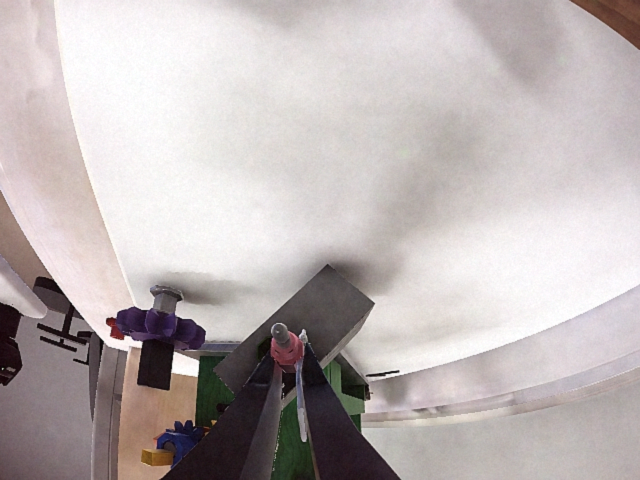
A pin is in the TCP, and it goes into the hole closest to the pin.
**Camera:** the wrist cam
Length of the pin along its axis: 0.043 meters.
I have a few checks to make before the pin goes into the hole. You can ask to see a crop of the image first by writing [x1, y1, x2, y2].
[240, 300, 360, 420]
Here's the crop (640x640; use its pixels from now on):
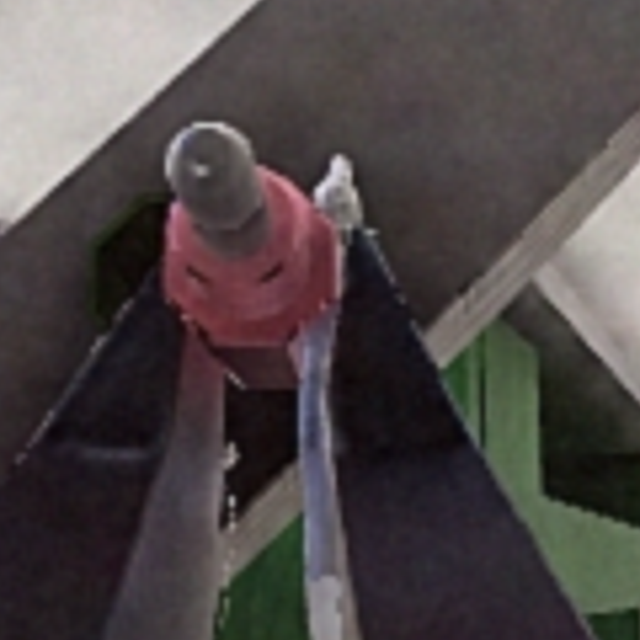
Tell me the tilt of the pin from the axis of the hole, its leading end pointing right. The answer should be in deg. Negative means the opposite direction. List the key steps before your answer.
Leading end at (274, 319)
30 mm back along its center line: (231, 218)
If it were straight, that would be at (243, 221)
The difference has a component of 11.7 px left
At about 19.47 px/mm, that's 11.7 / 19.47 = 0.6 mm
Its rear end leans asin(0.6 / 30) = 1° that way, so its leading end points right
Answer: 1
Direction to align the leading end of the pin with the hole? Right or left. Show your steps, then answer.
Leading end at (274, 319), hole at (178, 280)
Gap along the axis ≈ 2.8 mm
Pushed straight in, it lands at (276, 325)
Its miss has a component of 99.6 px right
Scale that way ≈ 14.19 px/mm
Offset = 99.6 / 14.19 = 7.0 mm
Answer: Left
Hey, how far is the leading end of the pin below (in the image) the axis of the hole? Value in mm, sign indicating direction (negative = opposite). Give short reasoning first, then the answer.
Leading end at (274, 319), hole at (178, 280)
Gap along the axis ≈ 2.8 mm
Pushed straight in, it lands at (276, 325)
Its miss has a component of 41.4 px toward the bottom of the picture
Scale that way ≈ 13.71 px/mm
Offset = 41.4 / 13.71 = 3.0 mm
Answer: 3.0
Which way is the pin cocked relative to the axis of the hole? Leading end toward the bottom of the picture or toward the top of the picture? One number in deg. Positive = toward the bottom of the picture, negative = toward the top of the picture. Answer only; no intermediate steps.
0
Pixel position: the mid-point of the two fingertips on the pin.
(268, 278)
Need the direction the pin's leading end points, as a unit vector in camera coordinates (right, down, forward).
[-0.01, 0.53, 0.85]
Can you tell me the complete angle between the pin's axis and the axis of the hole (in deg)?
1
